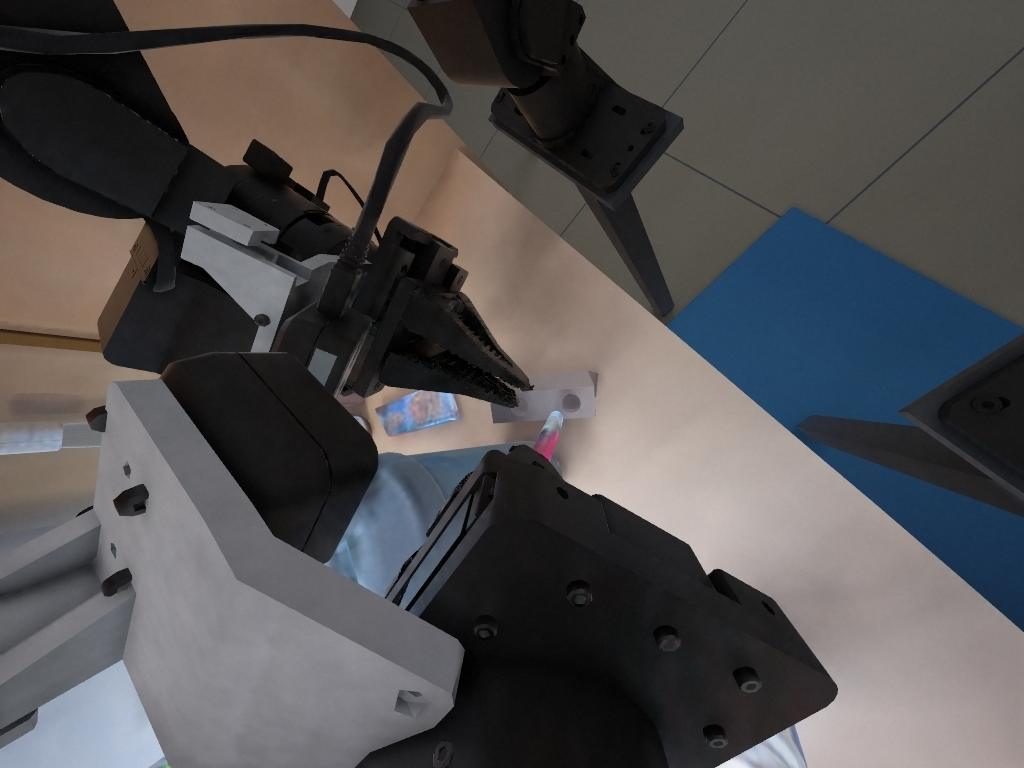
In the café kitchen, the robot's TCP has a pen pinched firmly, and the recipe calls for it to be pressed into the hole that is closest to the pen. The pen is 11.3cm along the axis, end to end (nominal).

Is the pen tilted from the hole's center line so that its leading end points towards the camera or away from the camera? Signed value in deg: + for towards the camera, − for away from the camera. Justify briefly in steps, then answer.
Leading end at (558, 413)
50 mm back along its center line: (547, 438)
If it were straight, that would be at (561, 447)
The difference has a component of 9.4 px towards the camera
At about 1.45 px/mm, that's 9.4 / 1.45 = 6.5 mm
Its back end leans asin(6.5 / 50) = 7° that way, so its leading end points away from the camera
Final answer: -7

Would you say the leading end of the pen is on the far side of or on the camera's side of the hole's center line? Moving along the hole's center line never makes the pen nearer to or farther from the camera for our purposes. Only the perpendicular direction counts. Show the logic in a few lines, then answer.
Leading end at (558, 413), hole at (571, 403)
Gap along the axis ≈ 4.9 mm
Pushed straight in, it lands at (557, 411)
Its miss has a component of 5.8 px away from the camera
Scale that way ≈ 1.19 px/mm
Offset = 5.8 / 1.19 = 4.9 mm
Final answer: far side

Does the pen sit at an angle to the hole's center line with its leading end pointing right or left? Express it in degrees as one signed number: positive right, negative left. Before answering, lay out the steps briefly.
Leading end at (558, 413)
50 mm back along its center line: (547, 438)
If it were straight, that would be at (561, 447)
The difference has a component of 11.7 px left
At about 1.63 px/mm, that's 11.7 / 1.63 = 7.2 mm
Its back end leans asin(7.2 / 50) = 8° that way, so its leading end points right
Final answer: 8

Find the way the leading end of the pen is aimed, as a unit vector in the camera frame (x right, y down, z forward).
[0.26, -0.21, 0.94]
